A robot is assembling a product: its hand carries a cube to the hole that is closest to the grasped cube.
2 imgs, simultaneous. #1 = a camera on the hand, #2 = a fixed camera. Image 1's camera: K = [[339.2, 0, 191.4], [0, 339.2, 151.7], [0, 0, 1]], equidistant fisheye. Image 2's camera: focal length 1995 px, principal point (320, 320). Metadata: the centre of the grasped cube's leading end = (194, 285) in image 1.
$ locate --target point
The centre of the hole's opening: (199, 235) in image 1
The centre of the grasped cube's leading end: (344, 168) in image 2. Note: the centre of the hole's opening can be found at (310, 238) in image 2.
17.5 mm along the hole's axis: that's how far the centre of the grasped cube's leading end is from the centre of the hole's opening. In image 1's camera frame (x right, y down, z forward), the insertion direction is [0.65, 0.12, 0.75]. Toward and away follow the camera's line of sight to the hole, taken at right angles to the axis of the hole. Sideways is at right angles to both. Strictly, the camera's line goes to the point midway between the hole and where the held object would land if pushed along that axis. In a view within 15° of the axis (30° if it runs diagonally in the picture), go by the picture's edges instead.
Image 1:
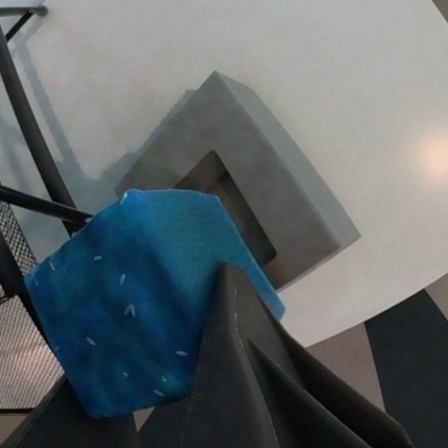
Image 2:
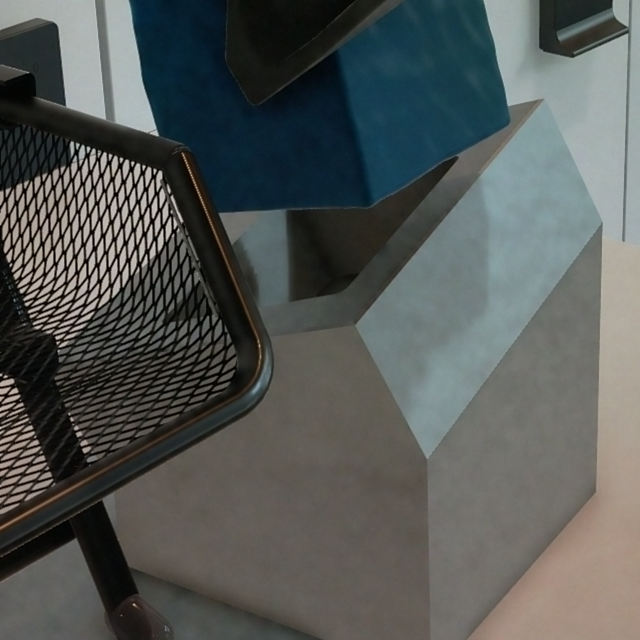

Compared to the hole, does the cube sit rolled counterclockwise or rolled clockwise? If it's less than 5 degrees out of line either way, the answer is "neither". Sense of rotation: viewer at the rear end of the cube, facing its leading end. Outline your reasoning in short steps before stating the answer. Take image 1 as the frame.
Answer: Across its leading end, its midline runs from (162, 227) to (227, 342)
Matched to the hole, that would run from (160, 229) to (230, 341)
So it's rolled about 3° clockwise
So: neither

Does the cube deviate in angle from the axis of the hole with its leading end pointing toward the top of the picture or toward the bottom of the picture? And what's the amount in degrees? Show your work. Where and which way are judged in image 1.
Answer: Leading end at (194, 285)
50 mm back along its center line: (121, 315)
If it were straight, that would be at (95, 307)
The difference has a component of 8.4 px toward the bottom of the picture
At about 3.05 px/mm, that's 8.4 / 3.05 = 2.8 mm
Its rear end leans asin(2.8 / 50) = 3° that way, so its leading end points toward the top of the picture
So: up, 3 degrees

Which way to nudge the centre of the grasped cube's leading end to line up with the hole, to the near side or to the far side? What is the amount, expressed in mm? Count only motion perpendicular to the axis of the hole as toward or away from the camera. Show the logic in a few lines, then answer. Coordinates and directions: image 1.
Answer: Image 1: leading end at (194, 285), hole at (199, 235)
Image 2: leading end at (344, 168), hole at (310, 238)
Let g be the gap along the axis, d the offset away from image 1's camera, and s the offset downward in image 1
s ≈ 21.9 mm
In image 1 it looks 4.7 mm out along the axis: 0.64 g + 0.76 d - 0.08 s = 4.7
In image 2 it looks 10.6 mm out along the axis: 0.94 g - 0.14 d - 0.31 s = 10.6
Solving: g = 17.6 mm, d = -6.3 mm
So: far side, 6.3 mm

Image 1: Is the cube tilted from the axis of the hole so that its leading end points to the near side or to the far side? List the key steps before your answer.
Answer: Leading end at (194, 285)
50 mm back along its center line: (121, 315)
If it were straight, that would be at (95, 307)
The difference has a component of 20.3 px to the near side
At about 1.73 px/mm, that's 20.3 / 1.73 = 11.7 mm
Its rear end leans asin(11.7 / 50) = 14° that way, so its leading end points to the far side
So: far side

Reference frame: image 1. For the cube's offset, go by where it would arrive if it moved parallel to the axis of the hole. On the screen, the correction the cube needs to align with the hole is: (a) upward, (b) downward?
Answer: (a) upward

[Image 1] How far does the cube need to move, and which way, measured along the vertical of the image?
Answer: 21.9 mm toward the top
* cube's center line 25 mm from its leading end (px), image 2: (320, 66)
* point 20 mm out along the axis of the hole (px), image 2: (273, 170)
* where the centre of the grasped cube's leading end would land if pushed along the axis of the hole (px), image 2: (377, 230)
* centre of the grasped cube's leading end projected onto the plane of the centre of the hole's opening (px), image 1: (218, 278)

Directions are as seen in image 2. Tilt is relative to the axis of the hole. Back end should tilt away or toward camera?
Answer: toward

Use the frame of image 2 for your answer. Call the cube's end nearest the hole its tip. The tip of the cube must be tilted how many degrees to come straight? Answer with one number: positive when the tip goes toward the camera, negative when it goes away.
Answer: -3°

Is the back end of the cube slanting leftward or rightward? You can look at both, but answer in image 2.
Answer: It slants rightward.
